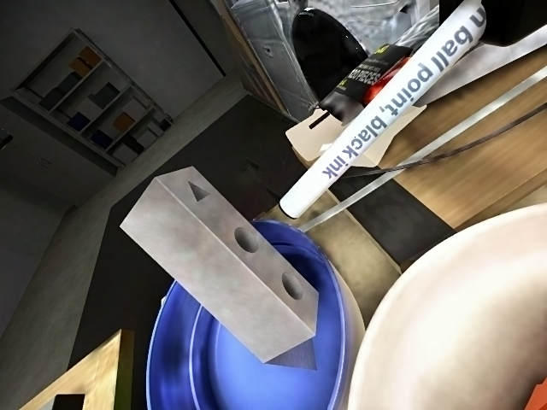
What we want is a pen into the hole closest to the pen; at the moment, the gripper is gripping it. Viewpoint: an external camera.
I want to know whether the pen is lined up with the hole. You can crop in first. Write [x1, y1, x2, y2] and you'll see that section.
[220, 130, 410, 320]
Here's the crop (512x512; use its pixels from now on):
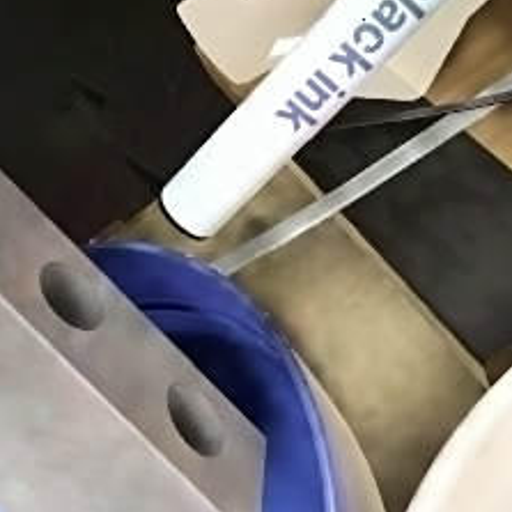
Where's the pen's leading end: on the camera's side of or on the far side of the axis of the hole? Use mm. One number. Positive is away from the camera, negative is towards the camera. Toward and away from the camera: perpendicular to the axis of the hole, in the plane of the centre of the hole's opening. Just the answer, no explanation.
4.5
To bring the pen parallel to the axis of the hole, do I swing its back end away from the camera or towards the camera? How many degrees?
away, 1 degree
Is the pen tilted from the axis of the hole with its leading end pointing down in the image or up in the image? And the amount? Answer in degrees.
down, 5 degrees
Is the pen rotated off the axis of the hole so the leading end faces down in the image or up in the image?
down
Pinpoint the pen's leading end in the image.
[181, 218]
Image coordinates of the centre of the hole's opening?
[72, 295]
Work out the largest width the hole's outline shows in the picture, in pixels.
83 px
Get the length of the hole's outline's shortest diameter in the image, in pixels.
46 px
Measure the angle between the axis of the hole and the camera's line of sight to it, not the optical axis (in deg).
56 degrees
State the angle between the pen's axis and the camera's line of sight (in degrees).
67 degrees
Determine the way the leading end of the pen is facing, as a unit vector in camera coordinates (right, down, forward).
[-0.62, 0.68, 0.40]
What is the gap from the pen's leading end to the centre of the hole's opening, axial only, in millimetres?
16.6 mm
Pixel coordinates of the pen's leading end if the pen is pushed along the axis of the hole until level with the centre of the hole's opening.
[95, 293]
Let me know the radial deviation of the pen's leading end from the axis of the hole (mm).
4.9 mm
